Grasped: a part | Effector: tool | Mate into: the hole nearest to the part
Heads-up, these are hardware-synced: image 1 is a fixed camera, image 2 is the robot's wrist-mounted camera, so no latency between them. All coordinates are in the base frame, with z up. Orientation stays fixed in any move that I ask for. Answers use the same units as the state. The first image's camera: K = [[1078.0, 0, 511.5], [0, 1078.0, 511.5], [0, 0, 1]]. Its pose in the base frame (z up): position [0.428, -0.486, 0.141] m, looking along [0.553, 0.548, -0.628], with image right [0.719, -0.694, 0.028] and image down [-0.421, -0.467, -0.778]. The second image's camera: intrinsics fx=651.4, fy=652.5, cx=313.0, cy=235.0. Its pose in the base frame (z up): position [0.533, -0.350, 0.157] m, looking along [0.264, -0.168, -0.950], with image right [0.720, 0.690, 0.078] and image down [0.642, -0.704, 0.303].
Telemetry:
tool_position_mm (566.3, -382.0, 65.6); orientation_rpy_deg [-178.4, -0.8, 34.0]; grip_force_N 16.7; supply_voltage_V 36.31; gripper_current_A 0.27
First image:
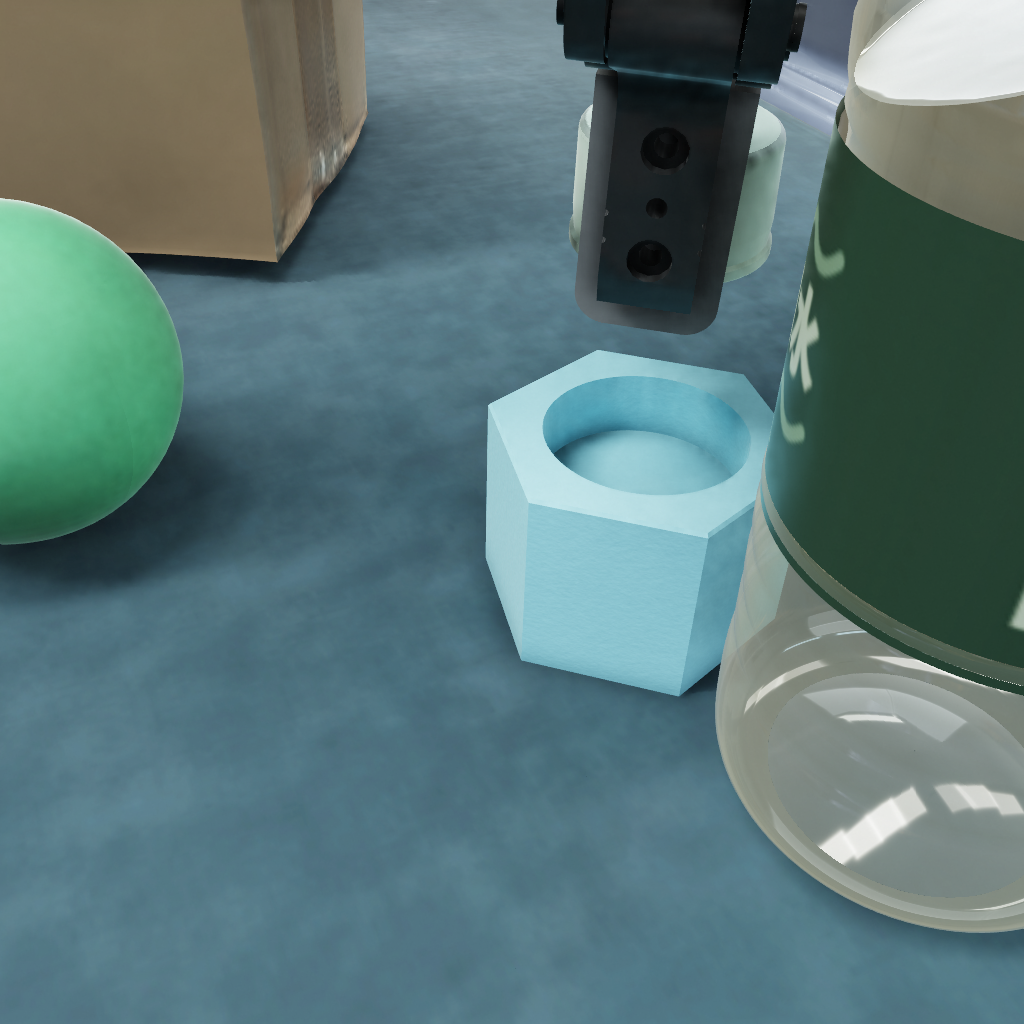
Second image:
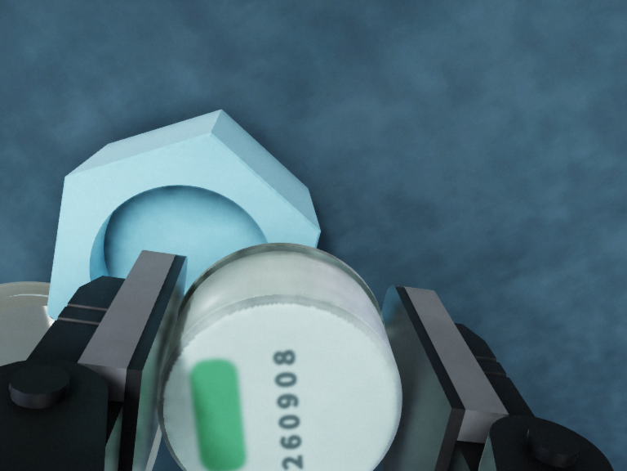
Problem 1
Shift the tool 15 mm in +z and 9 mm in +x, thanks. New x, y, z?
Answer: (575.3, -382.0, 80.6)
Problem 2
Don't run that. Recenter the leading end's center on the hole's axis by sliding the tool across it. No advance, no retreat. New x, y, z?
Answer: (551.8, -393.1, 65.6)
